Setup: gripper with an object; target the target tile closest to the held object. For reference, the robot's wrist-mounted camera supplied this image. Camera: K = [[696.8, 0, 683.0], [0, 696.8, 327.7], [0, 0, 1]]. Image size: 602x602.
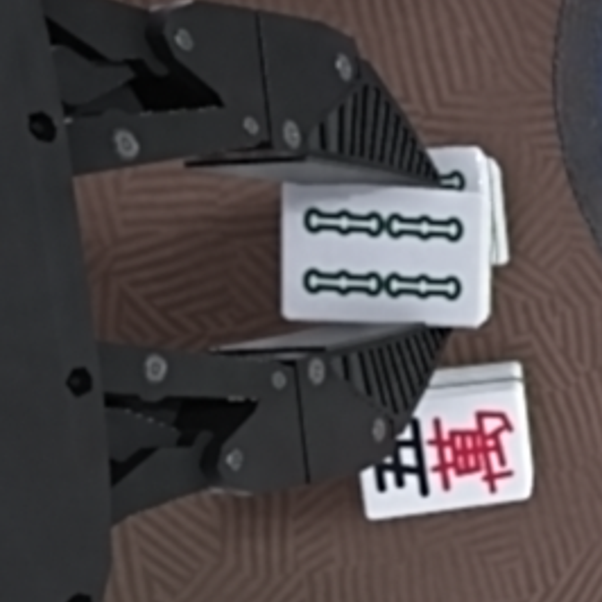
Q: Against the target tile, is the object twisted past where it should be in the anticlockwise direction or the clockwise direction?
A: clockwise

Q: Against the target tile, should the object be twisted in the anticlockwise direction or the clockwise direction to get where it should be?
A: anticlockwise

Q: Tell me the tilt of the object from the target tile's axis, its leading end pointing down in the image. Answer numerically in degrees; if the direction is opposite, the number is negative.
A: 0

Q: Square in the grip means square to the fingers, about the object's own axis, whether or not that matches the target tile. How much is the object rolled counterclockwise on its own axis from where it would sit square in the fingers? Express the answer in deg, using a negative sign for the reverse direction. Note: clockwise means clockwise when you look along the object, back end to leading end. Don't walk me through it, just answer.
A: -6

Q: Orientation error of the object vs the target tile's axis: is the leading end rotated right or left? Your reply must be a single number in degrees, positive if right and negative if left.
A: 0

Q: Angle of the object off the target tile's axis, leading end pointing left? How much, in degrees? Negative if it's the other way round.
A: 0

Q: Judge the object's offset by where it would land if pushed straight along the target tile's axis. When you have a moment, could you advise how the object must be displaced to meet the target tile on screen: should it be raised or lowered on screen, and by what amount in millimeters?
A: Raised, 13.0 mm

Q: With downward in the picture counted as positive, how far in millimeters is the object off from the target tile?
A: +13.0 mm
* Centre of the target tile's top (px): (399,210)
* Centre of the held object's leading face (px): (405,255)
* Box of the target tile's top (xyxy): [301, 145, 491, 277]
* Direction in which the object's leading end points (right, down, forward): [-0.17, -0.10, 0.98]

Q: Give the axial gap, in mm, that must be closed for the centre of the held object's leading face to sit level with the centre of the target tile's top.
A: Unclear from nearly end-on: about 0 to 8 mm. A side view would settle it.
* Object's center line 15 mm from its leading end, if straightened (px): (392,255)
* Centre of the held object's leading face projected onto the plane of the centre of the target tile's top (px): (407,255)
